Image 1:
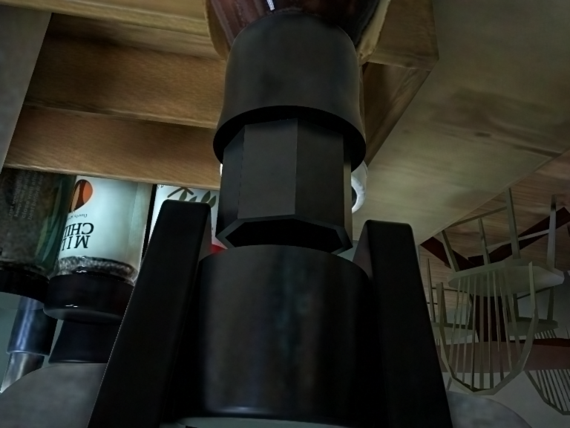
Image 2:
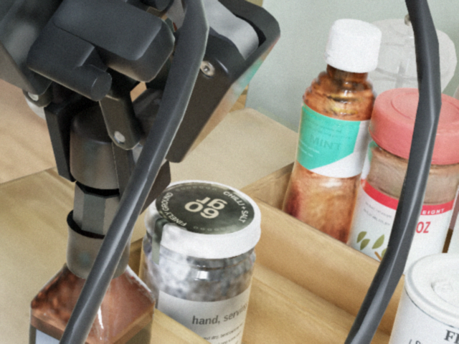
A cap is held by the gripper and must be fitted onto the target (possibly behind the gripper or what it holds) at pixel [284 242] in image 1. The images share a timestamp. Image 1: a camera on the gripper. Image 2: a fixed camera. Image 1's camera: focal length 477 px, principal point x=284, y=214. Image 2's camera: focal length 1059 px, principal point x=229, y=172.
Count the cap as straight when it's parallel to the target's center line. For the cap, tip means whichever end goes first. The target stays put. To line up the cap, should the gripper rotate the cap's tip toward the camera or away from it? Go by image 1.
Rotate the tip 4.1° toward the camera.

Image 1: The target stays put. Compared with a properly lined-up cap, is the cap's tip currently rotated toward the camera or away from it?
The tip is rotated 4.1° away from the camera.

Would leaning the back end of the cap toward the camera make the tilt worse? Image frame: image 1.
Yes
